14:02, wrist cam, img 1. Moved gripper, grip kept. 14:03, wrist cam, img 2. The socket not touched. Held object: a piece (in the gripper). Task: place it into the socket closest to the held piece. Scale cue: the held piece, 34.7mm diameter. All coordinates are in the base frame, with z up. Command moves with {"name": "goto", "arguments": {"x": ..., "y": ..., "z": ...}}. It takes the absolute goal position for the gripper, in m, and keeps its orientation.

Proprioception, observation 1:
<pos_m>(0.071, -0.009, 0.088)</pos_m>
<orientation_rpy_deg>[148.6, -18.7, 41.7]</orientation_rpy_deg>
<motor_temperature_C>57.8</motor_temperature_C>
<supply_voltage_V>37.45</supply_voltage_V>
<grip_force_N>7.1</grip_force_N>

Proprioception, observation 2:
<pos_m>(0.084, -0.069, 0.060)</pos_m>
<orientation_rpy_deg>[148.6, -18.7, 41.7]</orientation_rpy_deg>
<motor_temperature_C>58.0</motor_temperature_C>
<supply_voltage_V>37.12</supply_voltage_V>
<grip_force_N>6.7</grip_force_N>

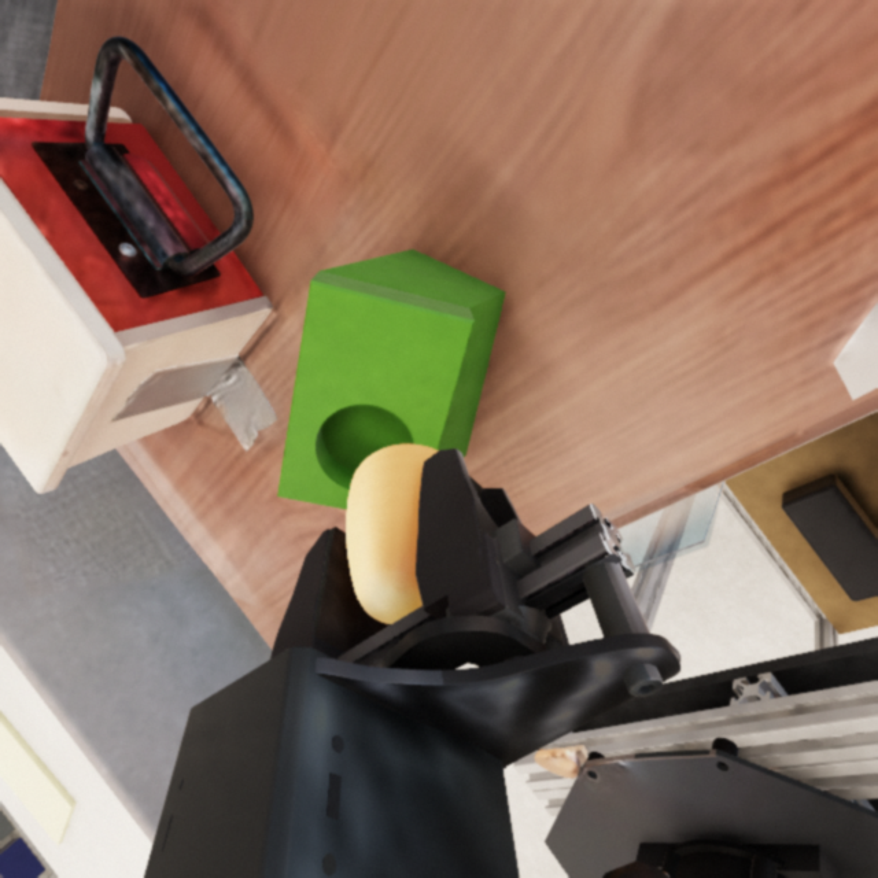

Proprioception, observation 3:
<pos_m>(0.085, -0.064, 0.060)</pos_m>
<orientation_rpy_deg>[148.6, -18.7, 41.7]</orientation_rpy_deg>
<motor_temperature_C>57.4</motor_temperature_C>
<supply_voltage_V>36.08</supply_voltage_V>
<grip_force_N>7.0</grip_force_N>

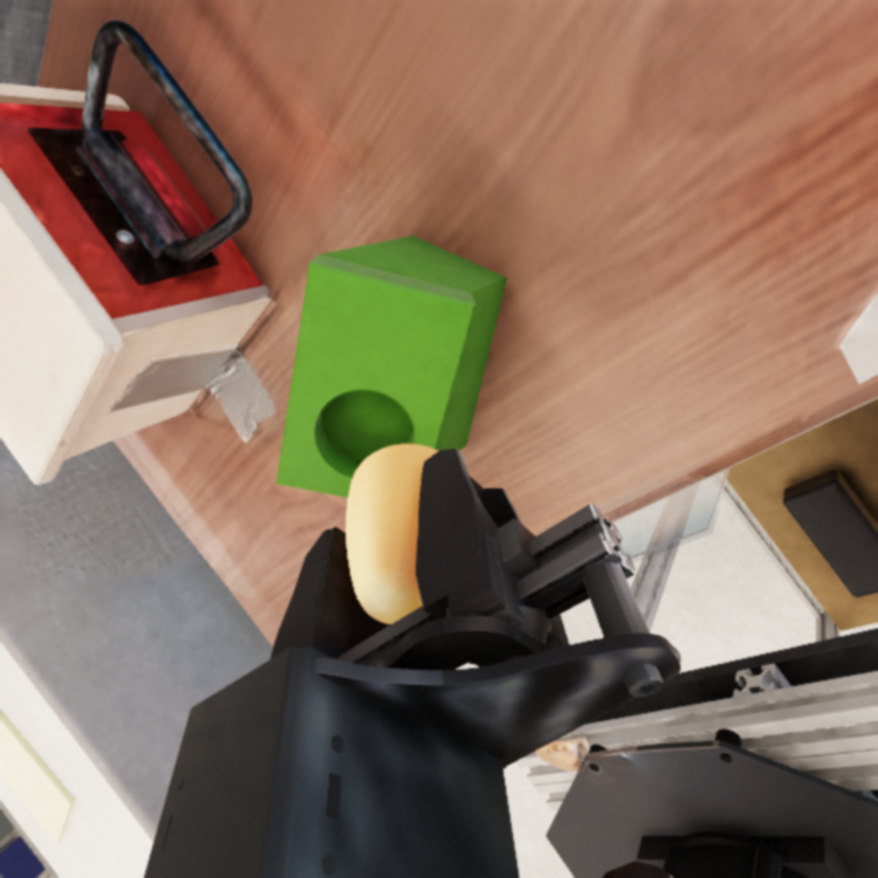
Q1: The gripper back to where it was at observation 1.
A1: {"name": "goto", "arguments": {"x": 0.071, "y": -0.009, "z": 0.088}}
